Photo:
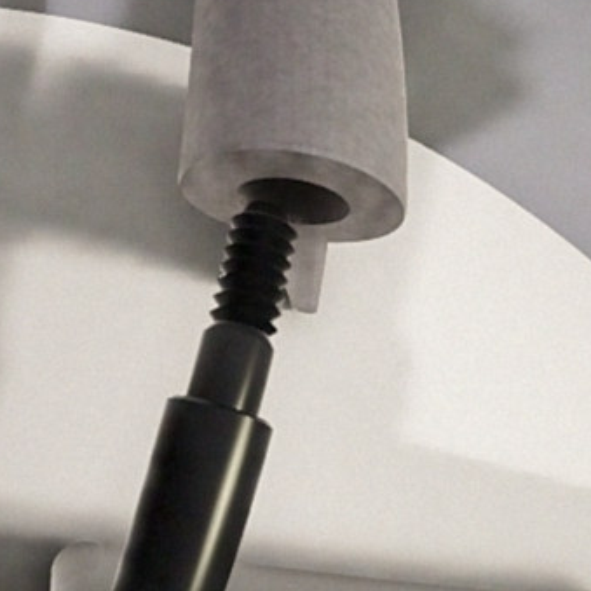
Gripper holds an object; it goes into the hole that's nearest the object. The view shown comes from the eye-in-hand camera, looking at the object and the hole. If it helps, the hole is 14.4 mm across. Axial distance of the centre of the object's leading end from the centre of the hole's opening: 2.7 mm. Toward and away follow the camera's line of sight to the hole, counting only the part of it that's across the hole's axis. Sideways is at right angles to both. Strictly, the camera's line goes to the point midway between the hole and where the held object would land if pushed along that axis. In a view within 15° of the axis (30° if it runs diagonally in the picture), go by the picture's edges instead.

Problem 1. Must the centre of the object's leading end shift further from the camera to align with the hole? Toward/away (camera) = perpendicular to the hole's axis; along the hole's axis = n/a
yes
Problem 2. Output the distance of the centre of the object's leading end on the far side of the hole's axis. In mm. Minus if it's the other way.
-2.5
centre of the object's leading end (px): [267, 211]
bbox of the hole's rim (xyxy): [234, 177, 349, 224]
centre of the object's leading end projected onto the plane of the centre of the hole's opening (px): [269, 191]
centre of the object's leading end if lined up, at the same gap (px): [290, 222]
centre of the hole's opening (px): [292, 202]
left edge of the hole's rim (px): [234, 195]
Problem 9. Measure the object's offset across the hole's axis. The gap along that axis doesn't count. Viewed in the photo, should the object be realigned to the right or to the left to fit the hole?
Right
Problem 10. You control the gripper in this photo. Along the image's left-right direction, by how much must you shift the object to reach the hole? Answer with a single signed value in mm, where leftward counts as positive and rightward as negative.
-2.9 mm
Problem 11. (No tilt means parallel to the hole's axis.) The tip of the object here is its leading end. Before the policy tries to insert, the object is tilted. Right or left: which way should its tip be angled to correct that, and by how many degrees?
Left, 5 degrees
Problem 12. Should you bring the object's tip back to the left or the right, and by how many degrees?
The left, 5°
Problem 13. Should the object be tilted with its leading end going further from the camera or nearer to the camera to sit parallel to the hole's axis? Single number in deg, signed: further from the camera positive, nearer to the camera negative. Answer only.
-5
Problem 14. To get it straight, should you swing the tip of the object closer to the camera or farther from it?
closer
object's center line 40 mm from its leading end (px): [184, 538]
